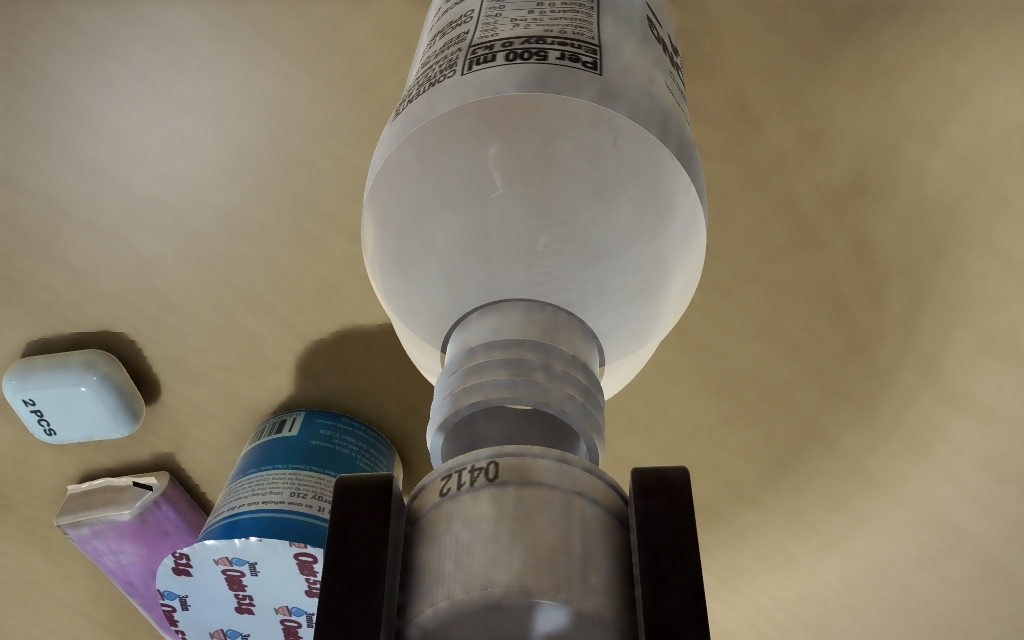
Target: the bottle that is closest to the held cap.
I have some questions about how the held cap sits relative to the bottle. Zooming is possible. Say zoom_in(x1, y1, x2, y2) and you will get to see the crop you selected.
zoom_in(290, 200, 730, 640)
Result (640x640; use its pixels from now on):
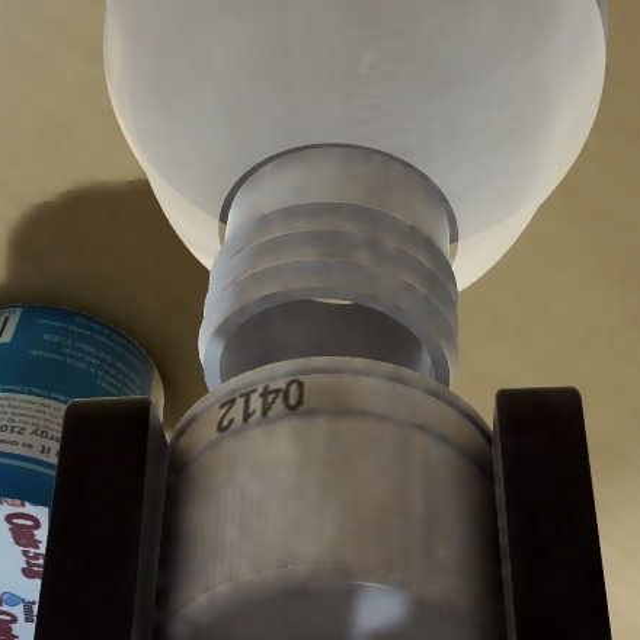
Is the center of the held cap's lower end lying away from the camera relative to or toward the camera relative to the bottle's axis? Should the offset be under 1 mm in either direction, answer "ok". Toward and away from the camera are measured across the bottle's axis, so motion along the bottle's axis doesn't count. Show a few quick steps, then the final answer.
Leading end at (333, 482), bottle at (326, 375)
Gap along the axis ≈ 13.3 mm
Pushed straight on, it lands at (341, 377)
Its miss has a component of 0.1 px away from the camera
Scale that way ≈ 6.73 px/mm
Offset = 0.1 / 6.73 = 0.0 mm
Answer: ok
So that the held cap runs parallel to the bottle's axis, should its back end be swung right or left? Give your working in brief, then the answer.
Leading end at (333, 482)
10 mm back along its center line: (331, 567)
If it were straight, that would be at (326, 573)
The difference has a component of 4.7 px right
At about 11.32 px/mm, that's 4.7 / 11.32 = 0.4 mm
Its back end leans asin(0.4 / 10) = 2° that way, so its leading end points left
Answer: Left
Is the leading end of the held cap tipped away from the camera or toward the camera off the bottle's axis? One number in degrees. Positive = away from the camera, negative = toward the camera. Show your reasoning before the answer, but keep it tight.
If it were straight, the held cap would be seen about 52° from end-on
It's seen about 47° from end-on
Its back end leans 52 - 47 = 5° toward the camera, so its leading end points away from the camera
Answer: +5
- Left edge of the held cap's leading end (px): (160, 473)
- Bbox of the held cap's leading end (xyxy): [160, 353, 505, 595]
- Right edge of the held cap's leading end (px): (505, 491)
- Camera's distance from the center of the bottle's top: 14.6 cm
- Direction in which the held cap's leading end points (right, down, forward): [0.02, -0.57, 0.82]
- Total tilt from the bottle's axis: 5°
